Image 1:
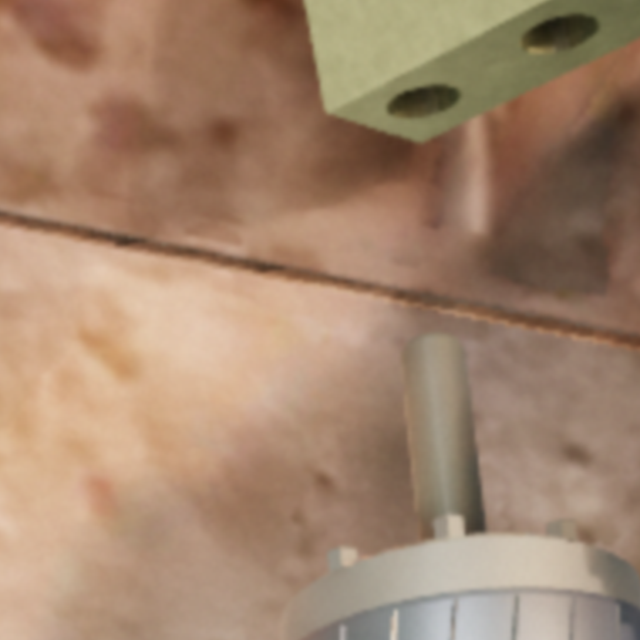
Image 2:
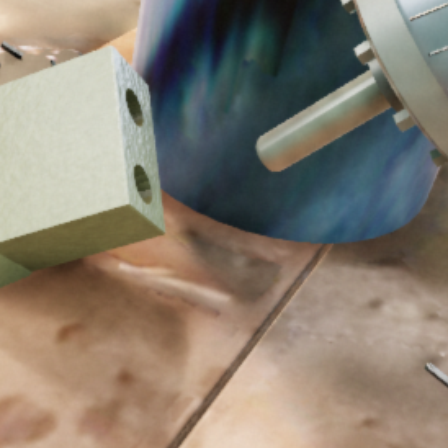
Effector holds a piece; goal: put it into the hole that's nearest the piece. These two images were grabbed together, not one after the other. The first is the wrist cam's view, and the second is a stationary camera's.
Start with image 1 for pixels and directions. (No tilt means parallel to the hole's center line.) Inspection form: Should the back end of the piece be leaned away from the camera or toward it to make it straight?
The back end should be leaned 17° away from the camera.

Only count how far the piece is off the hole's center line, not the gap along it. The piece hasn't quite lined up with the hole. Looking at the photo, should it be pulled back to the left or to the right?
It should be pulled back to the right.

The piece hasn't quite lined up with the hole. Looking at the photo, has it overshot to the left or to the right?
It has overshot to the left.

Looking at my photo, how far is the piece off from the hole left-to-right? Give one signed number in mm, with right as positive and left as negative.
-4.2 mm

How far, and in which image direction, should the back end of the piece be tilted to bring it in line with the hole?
3° to the right

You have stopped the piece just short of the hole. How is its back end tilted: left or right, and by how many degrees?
Left, 3°

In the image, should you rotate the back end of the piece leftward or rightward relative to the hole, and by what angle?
Rightward, 3°
